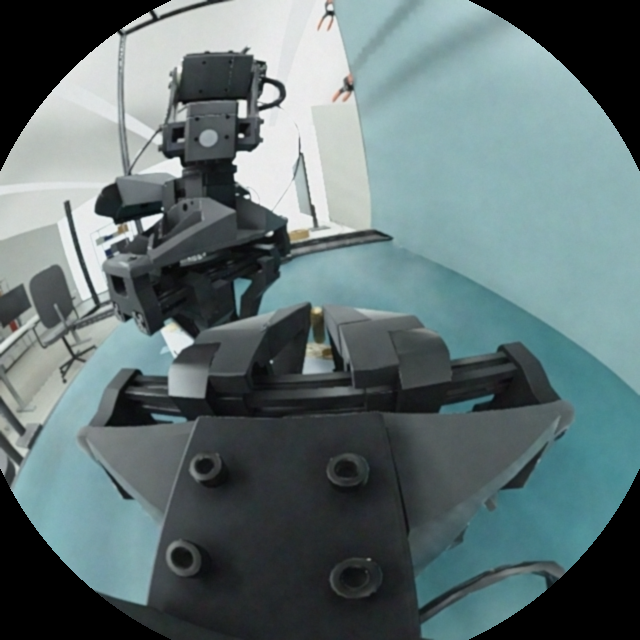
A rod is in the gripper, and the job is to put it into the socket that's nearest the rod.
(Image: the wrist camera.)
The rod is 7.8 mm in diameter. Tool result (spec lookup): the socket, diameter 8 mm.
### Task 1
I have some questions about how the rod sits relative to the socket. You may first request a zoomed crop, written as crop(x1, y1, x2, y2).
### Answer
crop(270, 280, 370, 380)
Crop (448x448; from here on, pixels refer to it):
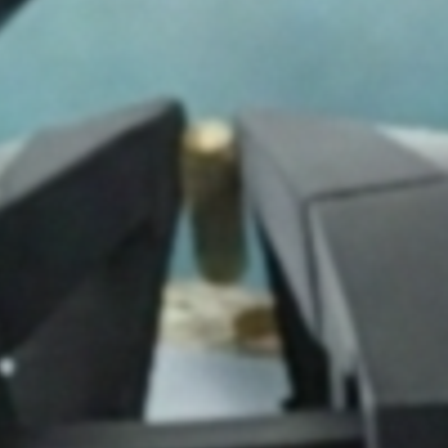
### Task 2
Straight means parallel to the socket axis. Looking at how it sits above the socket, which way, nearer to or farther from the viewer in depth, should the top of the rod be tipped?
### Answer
Away from the viewer
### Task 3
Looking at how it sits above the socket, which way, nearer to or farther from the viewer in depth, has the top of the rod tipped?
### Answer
Toward the viewer
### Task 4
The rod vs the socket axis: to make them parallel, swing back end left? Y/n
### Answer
yes
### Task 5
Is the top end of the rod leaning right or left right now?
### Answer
Right
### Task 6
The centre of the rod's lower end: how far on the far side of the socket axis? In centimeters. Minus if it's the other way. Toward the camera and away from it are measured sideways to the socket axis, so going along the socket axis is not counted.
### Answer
0.31
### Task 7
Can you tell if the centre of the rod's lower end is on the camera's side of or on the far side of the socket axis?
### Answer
far side
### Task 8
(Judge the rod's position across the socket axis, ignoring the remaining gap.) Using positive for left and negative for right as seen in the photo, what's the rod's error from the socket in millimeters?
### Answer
+3.8 mm
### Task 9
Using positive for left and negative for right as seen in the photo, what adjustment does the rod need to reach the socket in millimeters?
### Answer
-3.8 mm
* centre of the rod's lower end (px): (223, 275)
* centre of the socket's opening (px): (259, 322)
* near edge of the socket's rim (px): (262, 339)
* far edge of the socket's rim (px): (256, 306)
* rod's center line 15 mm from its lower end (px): (214, 193)
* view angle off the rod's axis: 46°
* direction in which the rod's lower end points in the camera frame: [0.09, 0.78, 0.62]
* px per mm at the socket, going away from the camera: 4.2
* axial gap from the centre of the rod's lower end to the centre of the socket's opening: 0.71 cm
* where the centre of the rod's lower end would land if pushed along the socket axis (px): (231, 314)
